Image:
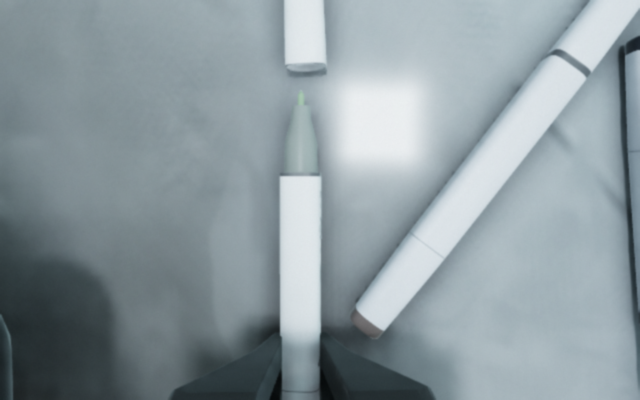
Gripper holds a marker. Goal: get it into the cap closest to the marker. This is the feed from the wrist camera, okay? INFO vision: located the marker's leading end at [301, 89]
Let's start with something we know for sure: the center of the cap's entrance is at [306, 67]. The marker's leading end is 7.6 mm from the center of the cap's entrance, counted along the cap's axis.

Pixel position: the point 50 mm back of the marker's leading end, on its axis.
[300, 229]
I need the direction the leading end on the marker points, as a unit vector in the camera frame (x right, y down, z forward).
[0.00, -1.00, -0.05]
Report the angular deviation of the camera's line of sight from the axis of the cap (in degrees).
77°
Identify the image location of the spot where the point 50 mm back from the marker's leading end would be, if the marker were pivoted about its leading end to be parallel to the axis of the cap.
[305, 229]
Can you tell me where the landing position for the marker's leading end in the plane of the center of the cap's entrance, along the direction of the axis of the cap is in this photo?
[300, 67]
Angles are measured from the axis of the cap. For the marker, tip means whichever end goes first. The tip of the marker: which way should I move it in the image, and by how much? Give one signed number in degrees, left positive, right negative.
2°
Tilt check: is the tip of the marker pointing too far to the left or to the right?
right
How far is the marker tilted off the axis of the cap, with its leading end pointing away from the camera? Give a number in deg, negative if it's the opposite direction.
0
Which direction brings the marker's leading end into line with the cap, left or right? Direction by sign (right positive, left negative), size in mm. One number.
2.1
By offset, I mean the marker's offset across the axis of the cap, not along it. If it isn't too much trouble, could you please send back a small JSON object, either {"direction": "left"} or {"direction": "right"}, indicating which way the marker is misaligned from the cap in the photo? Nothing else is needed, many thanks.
{"direction": "left"}
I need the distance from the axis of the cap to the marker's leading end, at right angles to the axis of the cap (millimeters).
2.1 mm
